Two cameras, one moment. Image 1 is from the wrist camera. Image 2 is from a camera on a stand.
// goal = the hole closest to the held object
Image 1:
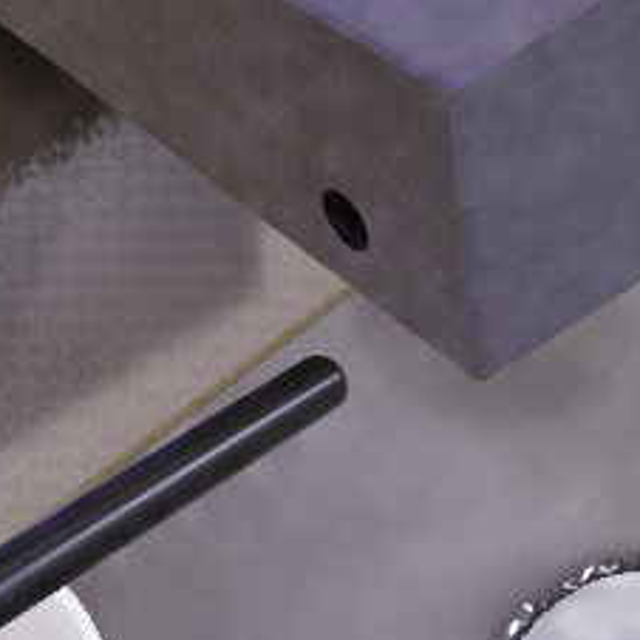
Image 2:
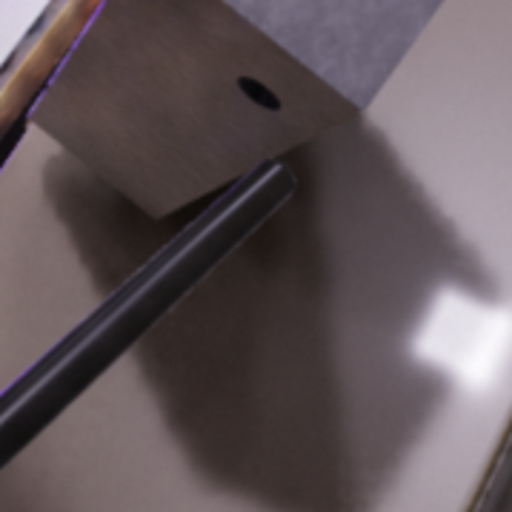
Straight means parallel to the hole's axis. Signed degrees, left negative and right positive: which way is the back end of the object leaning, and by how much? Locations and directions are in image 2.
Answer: -10°
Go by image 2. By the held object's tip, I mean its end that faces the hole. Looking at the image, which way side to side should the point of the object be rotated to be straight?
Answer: Left
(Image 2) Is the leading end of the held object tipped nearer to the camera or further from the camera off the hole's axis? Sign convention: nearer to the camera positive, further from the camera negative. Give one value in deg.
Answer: -12
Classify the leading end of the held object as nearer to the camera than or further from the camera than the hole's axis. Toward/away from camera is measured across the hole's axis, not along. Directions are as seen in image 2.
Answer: Nearer
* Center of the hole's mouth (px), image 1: (345, 220)
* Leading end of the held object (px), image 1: (332, 376)
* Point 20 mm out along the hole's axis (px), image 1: (133, 351)
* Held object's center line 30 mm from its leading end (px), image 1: (35, 564)
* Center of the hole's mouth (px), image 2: (258, 93)
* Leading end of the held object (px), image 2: (282, 172)
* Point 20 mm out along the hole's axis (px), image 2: (153, 234)
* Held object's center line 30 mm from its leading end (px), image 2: (76, 361)
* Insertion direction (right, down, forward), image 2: [0.60, -0.76, 0.27]
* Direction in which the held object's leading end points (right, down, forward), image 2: [0.70, -0.57, 0.43]
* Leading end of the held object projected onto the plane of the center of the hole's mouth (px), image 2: (325, 112)
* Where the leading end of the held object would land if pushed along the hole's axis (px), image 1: (418, 322)
